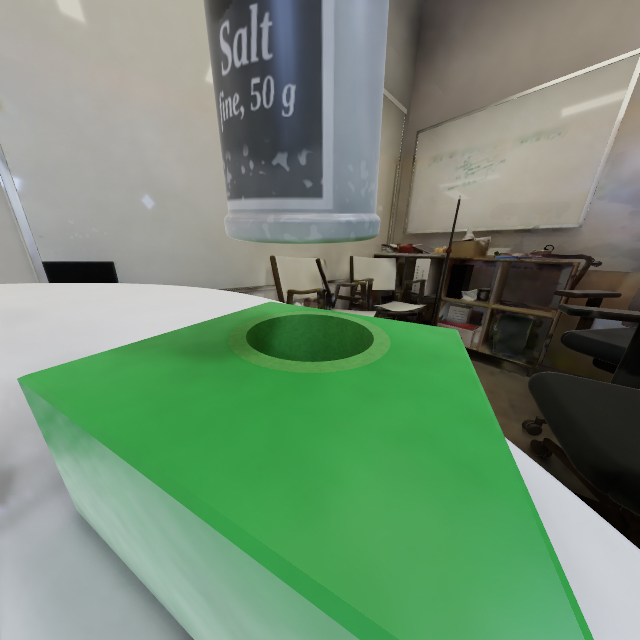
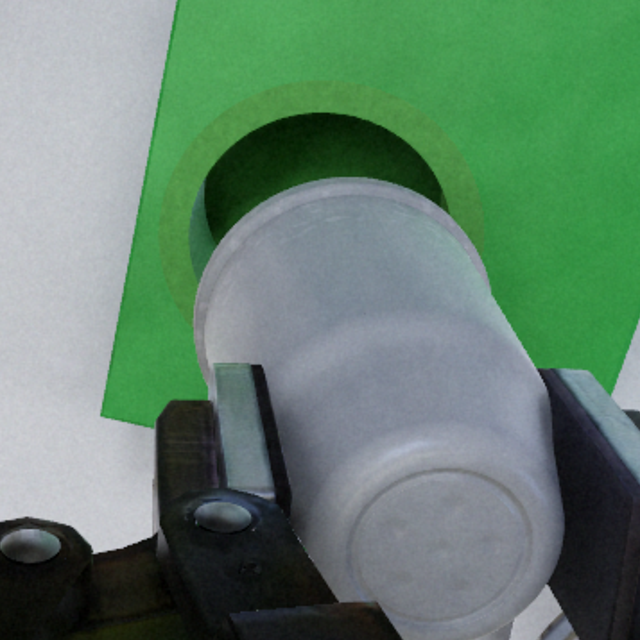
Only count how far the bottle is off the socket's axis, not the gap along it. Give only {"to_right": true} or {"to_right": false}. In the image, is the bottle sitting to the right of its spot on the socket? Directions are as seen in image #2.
{"to_right": true}

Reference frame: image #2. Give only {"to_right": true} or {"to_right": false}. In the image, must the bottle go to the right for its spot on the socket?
{"to_right": false}

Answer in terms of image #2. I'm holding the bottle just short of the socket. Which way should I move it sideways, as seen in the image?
Left.

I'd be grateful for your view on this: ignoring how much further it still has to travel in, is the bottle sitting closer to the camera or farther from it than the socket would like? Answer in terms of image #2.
farther

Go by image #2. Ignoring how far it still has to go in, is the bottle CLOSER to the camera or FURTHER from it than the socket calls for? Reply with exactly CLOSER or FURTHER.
FURTHER

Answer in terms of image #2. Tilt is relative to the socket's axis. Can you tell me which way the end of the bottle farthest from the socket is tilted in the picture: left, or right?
Right
